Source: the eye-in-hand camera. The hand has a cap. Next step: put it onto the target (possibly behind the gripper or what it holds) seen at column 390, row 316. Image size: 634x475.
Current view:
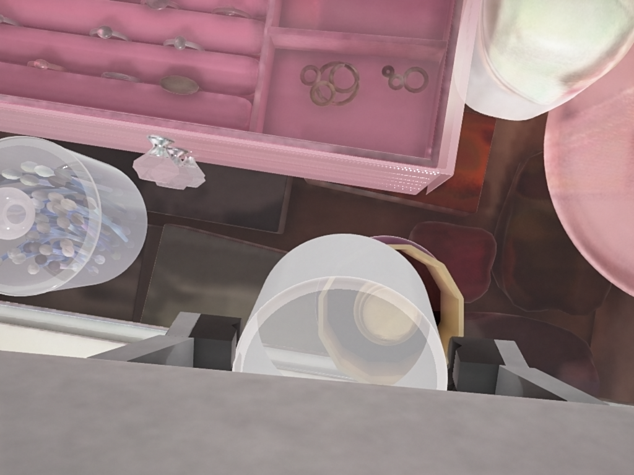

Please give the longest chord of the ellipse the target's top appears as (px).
150 px
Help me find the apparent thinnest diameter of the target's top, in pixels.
146 px
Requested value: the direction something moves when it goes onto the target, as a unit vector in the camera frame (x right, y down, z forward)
[0.04, 0.02, 1.00]
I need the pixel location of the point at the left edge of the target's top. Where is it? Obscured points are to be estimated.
(315, 316)
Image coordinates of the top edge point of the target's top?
(390, 242)
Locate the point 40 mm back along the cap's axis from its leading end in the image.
(342, 373)
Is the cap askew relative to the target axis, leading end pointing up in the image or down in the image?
up
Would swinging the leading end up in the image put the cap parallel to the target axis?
no
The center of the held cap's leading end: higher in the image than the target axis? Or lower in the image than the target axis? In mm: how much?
higher, 0.2 mm
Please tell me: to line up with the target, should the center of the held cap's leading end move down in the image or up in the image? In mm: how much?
down, 0.2 mm
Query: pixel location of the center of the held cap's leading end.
(343, 318)
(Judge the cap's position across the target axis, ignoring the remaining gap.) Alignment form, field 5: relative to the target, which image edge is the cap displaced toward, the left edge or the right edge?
Left edge
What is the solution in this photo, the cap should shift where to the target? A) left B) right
B
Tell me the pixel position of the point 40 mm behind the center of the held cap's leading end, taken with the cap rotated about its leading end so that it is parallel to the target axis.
(342, 334)
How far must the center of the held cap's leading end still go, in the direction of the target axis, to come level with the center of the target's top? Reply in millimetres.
Unclear when looking along the axis: about 0 to 19 mm. A side view would settle it.
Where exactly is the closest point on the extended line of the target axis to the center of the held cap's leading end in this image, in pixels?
(391, 319)
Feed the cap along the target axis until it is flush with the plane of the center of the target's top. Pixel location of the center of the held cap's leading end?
(343, 316)
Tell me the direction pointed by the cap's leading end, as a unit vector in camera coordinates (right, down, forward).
[0.04, -0.21, 0.98]
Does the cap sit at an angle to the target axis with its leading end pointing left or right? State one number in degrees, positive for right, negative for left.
0
